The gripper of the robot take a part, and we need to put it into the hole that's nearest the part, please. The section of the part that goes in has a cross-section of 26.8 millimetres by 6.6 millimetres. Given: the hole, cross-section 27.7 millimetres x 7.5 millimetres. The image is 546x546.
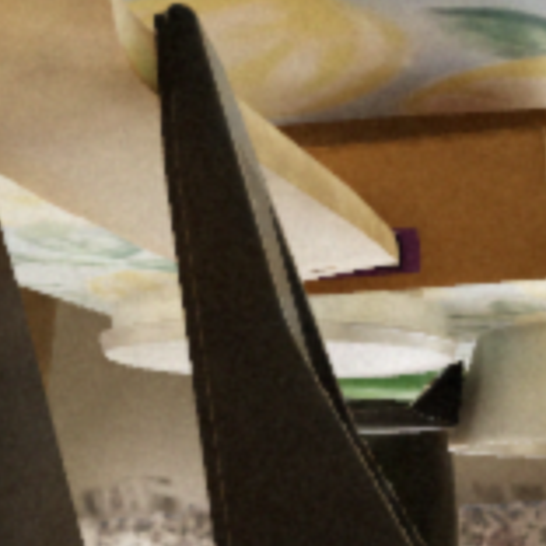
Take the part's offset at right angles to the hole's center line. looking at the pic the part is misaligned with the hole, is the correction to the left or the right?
to the left

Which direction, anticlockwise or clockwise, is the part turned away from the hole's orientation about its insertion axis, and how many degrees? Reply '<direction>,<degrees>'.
anticlockwise,8

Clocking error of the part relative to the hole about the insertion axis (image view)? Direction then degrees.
CCW 8 deg

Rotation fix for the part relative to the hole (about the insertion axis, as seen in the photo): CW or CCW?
CW

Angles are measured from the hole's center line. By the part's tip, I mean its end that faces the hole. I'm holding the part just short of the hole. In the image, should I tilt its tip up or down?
Up

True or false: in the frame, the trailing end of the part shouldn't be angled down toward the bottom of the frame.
False

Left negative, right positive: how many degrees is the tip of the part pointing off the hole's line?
-2°
